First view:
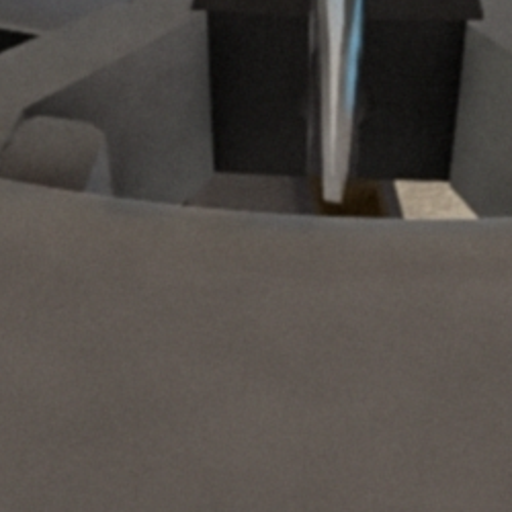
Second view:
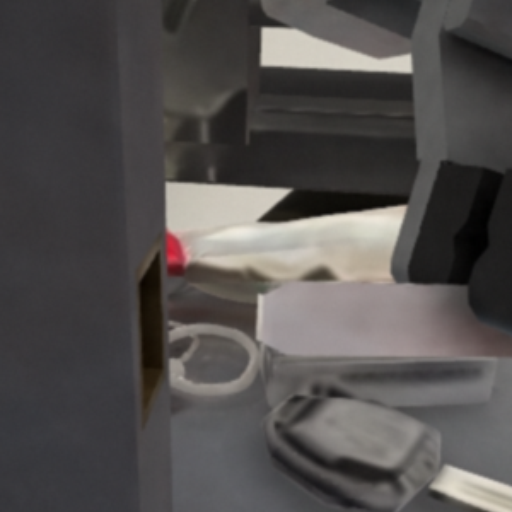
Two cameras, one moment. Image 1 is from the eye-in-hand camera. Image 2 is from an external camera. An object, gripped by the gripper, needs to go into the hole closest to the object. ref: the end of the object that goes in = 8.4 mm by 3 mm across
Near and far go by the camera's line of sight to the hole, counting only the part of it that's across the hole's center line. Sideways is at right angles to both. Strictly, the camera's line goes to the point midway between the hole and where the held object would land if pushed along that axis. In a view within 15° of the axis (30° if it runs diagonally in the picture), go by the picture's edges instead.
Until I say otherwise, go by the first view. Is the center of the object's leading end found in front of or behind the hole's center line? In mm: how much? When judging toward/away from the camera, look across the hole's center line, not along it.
4.3 mm in front
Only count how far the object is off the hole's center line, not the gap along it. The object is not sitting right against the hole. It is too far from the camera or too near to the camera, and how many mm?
Too near to the camera, by 4.3 mm.
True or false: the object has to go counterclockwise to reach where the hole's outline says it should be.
True.
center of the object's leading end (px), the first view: x=336, y=185
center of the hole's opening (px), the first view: x=356, y=231
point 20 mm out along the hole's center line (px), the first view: x=430, y=155
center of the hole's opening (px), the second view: x=152, y=330
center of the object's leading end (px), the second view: x=259, y=317
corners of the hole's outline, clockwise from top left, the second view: x=159, y=248, x=163, y=369, x=144, y=413, x=138, y=282
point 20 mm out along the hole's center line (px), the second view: x=354, y=345
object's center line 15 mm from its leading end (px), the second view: x=384, y=319
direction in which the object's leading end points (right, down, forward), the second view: [-0.95, -0.01, -0.32]
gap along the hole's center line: 10.1 mm
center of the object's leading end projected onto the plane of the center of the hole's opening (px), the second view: x=167, y=310
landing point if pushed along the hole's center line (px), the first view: x=303, y=222
